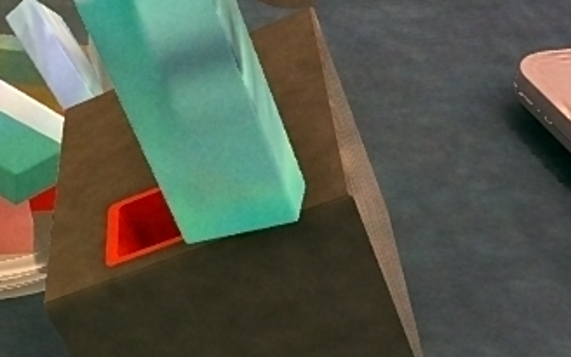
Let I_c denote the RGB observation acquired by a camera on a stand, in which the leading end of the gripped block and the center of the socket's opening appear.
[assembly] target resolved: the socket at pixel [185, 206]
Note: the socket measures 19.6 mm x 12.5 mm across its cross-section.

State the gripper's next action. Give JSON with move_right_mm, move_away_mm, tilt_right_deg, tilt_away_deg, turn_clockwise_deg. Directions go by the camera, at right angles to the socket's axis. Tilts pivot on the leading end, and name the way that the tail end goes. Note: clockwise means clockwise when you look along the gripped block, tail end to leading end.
{"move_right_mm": -6.4, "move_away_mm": 13.3, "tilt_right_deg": -1, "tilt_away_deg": -1, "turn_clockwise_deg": -12}
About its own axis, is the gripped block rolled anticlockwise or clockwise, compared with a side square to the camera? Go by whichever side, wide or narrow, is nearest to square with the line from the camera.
clockwise
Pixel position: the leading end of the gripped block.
[245, 216]
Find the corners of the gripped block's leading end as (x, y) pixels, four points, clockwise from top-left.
[196, 210], [307, 185], [299, 222], [185, 246]
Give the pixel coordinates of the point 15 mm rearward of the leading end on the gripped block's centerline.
[203, 114]
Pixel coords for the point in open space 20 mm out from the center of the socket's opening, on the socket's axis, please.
[124, 82]
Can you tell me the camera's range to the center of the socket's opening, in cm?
16.7 cm
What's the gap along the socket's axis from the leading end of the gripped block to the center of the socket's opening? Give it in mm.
3 mm
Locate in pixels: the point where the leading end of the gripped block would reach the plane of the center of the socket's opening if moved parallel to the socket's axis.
[254, 234]
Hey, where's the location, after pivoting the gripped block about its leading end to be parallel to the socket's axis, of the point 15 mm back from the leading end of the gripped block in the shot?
[200, 116]
